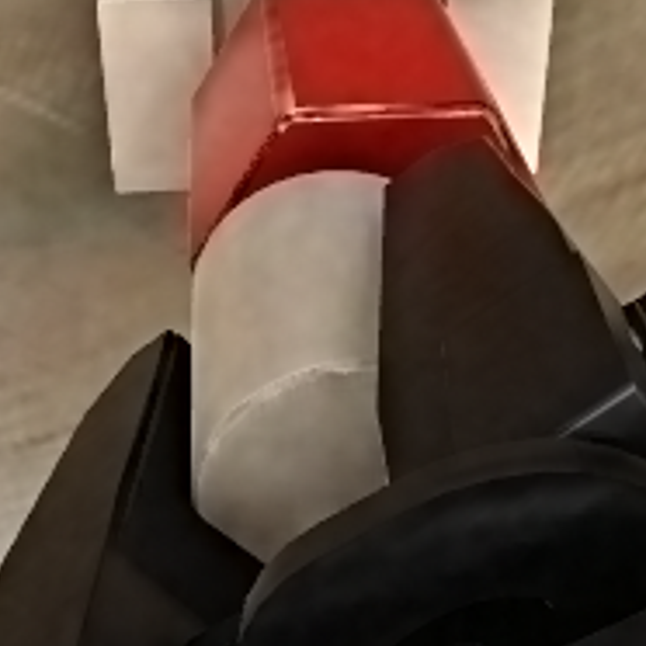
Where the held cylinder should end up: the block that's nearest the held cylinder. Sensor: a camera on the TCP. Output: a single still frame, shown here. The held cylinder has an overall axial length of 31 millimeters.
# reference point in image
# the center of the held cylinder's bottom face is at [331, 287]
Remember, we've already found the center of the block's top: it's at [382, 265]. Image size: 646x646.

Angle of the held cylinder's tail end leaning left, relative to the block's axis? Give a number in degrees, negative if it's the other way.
0
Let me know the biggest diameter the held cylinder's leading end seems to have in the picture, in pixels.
274 px
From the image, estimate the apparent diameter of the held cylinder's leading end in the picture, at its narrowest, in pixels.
223 px
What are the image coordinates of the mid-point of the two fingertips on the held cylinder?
[349, 340]
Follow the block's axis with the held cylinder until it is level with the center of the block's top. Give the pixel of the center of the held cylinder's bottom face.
[328, 272]
